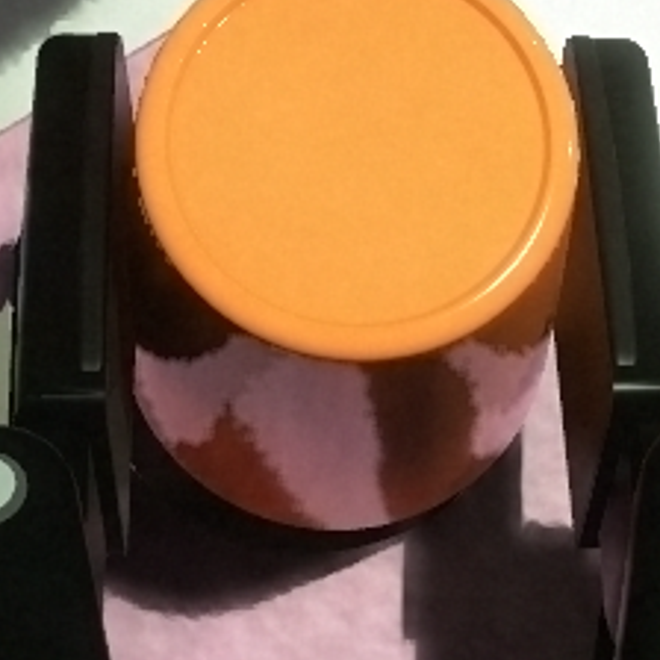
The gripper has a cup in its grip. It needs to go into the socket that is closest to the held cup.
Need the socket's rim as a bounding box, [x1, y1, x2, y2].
[83, 106, 534, 551]
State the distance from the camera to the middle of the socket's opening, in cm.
19.5 cm
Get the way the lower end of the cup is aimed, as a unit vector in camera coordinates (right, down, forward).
[-0.07, 0.22, 0.97]
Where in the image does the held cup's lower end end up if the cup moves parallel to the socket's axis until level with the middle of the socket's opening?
(334,329)
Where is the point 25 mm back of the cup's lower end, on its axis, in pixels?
(344,247)
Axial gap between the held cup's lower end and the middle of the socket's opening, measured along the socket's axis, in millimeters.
Can't tell exactly when looking along the axis: roughly 0 to 13 mm. A look from the side would settle it.
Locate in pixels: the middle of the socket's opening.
(310,325)
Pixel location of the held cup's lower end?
(336,317)
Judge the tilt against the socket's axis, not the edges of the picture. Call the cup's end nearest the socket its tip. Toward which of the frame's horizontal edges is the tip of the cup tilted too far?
Toward the bottom edge
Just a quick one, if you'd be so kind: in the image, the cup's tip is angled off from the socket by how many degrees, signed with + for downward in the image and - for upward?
+4°
